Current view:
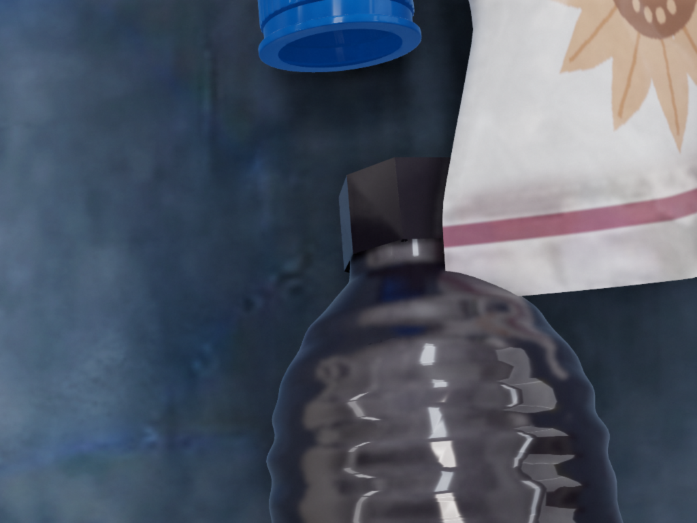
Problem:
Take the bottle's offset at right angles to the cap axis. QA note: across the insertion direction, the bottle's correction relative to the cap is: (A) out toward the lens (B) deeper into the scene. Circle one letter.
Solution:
B
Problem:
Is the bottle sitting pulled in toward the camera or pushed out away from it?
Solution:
Pulled in toward the camera, 9.1 mm.
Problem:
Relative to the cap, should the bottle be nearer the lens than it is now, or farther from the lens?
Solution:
Farther
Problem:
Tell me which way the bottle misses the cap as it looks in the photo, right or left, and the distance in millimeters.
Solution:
Right, 9.9 millimeters
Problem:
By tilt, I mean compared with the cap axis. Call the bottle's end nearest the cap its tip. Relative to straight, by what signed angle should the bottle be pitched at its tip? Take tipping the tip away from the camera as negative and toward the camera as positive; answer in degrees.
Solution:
+18°
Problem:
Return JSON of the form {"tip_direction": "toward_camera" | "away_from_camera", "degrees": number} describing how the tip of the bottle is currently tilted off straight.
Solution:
{"tip_direction": "away_from_camera", "degrees": 18}
